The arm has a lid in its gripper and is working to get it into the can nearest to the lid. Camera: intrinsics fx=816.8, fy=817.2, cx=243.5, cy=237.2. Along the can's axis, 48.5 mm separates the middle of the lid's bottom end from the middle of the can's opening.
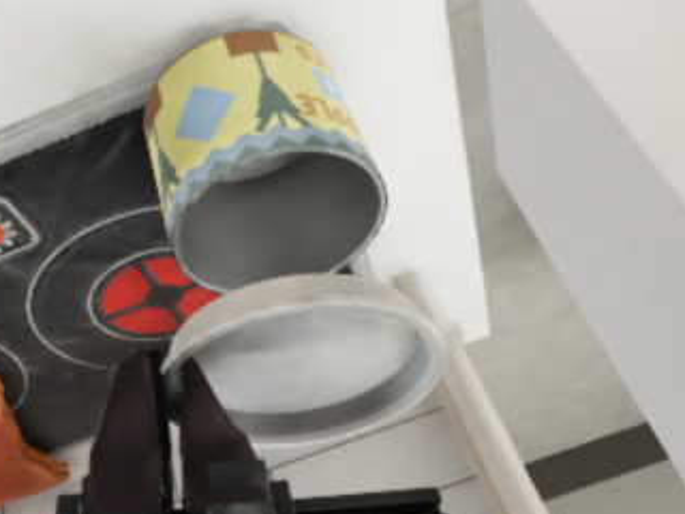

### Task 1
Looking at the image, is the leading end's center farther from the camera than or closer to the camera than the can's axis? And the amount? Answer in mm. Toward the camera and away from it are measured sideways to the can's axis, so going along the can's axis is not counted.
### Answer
closer, 17.6 mm

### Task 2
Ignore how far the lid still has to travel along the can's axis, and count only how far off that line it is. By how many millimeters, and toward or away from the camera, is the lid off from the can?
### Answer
17.6 mm toward the camera.

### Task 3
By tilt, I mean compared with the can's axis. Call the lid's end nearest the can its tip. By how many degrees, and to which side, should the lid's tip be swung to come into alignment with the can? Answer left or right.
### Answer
6.9 degrees, left

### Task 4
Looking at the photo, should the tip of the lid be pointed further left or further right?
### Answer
It should be pointed further left.
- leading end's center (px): (295, 347)
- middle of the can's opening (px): (281, 228)
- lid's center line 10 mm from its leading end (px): (302, 386)
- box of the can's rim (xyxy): [179, 152, 380, 292]
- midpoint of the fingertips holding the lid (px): (168, 388)
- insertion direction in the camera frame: [-0.22, -0.75, 0.63]
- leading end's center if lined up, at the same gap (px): (330, 374)
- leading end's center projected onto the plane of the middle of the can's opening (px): (248, 196)
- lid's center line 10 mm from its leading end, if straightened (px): (307, 384)
